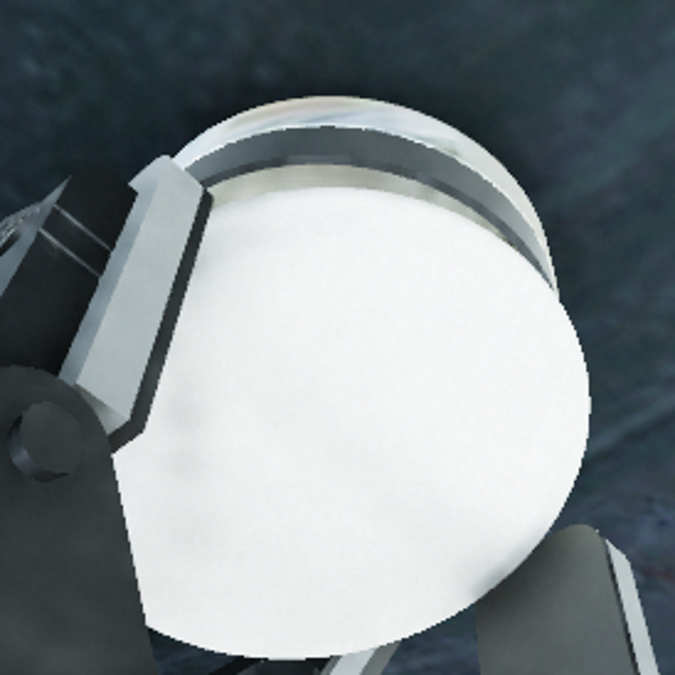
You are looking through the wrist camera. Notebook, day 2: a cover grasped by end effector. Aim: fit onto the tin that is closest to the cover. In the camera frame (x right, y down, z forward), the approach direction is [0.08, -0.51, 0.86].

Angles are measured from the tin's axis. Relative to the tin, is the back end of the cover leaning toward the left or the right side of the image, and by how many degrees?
Toward the right side, 10 degrees

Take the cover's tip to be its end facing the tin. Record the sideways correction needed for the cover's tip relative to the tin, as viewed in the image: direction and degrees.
Right, 10°

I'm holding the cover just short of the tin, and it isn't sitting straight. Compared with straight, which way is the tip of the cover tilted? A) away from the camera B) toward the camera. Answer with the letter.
A

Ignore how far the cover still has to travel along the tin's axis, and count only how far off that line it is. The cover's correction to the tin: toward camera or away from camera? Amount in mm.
Away from camera, 5.2 mm.
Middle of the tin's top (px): (329, 359)
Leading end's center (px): (317, 441)
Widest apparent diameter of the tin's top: 464 px
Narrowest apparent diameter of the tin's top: 358 px
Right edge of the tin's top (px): (562, 386)
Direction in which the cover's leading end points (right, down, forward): [-0.12, -0.37, 0.92]
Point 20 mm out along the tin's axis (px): (318, 455)

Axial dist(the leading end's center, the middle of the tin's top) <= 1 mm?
No
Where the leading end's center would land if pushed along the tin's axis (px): (330, 333)
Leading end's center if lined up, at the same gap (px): (317, 468)
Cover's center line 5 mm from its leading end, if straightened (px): (314, 470)
